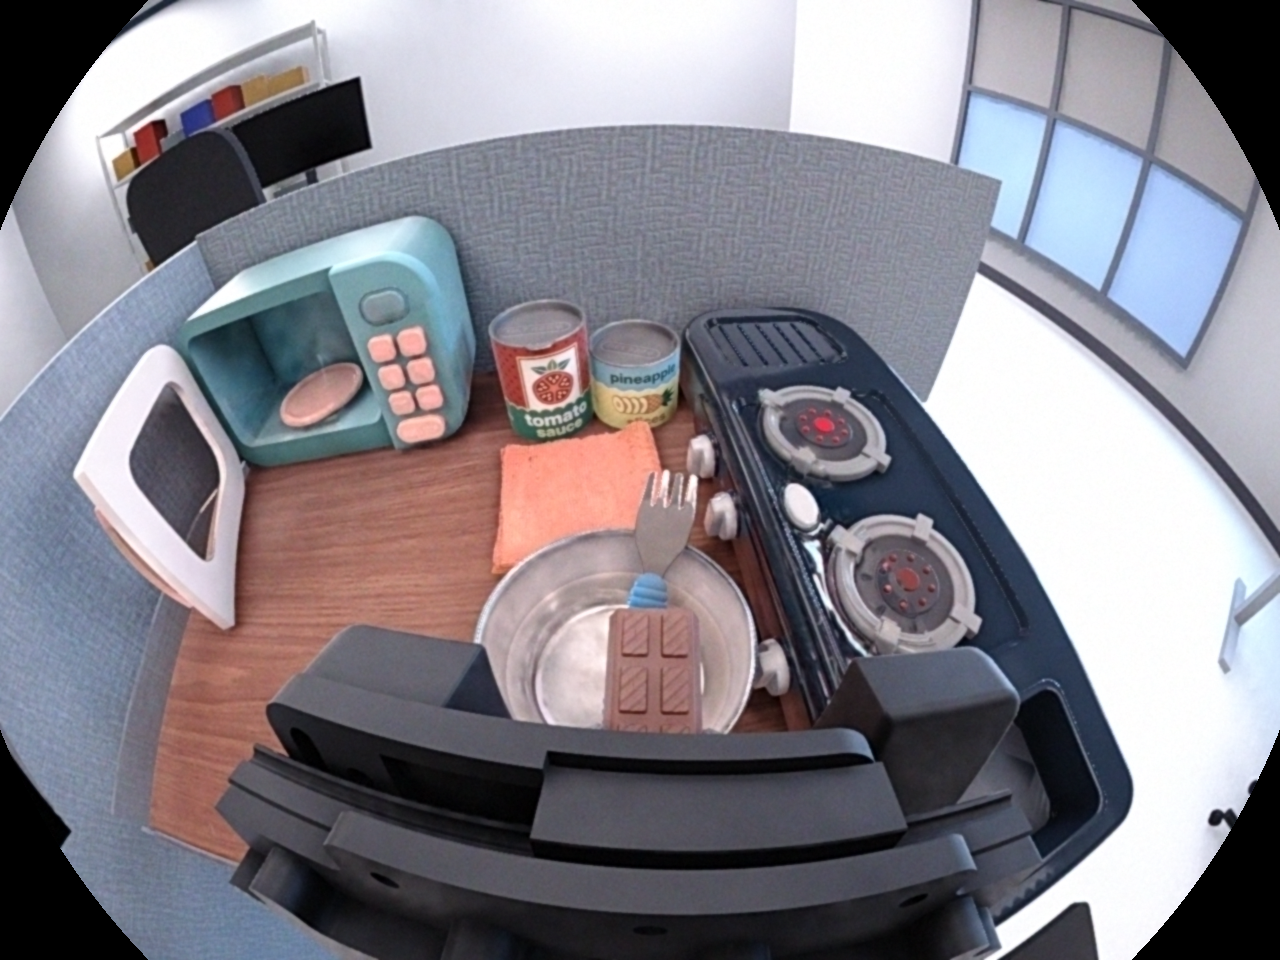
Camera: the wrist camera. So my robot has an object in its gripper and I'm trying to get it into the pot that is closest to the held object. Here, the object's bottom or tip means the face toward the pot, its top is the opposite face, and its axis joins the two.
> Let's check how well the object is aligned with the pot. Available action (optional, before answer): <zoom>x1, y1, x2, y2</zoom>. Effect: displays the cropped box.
<zoom>490, 330, 1120, 960</zoom>
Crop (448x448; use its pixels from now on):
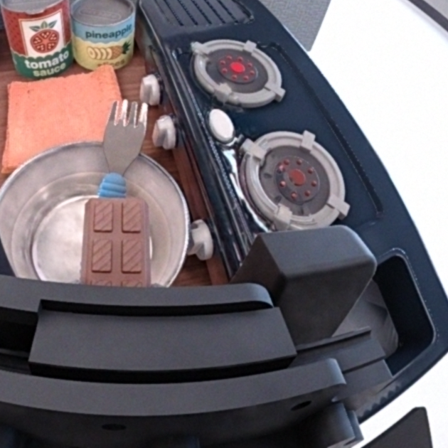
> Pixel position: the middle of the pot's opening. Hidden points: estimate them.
[87, 221]
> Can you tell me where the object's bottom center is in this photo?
[115, 262]
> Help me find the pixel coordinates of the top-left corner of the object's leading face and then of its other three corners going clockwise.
[85, 202], [148, 204], [151, 327], [77, 325]
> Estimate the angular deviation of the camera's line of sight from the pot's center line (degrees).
23
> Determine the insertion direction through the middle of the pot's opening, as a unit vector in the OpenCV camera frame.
[0.01, 0.68, 0.73]
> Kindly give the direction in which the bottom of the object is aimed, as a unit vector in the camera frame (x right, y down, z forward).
[-0.01, 0.67, 0.74]
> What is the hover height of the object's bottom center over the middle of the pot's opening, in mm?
13
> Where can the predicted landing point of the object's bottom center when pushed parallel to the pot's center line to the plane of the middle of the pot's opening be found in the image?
[115, 269]
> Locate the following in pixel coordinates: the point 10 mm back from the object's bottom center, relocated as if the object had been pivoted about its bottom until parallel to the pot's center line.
[116, 256]
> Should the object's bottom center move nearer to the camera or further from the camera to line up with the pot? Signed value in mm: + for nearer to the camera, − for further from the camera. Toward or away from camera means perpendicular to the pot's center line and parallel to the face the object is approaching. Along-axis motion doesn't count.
-30
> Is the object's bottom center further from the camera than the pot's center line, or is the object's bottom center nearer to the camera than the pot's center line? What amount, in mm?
30 mm nearer
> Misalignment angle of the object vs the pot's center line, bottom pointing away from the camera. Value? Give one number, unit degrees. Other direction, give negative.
1
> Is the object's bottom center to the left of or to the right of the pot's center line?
right
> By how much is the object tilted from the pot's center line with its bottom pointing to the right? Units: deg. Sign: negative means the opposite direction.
-1
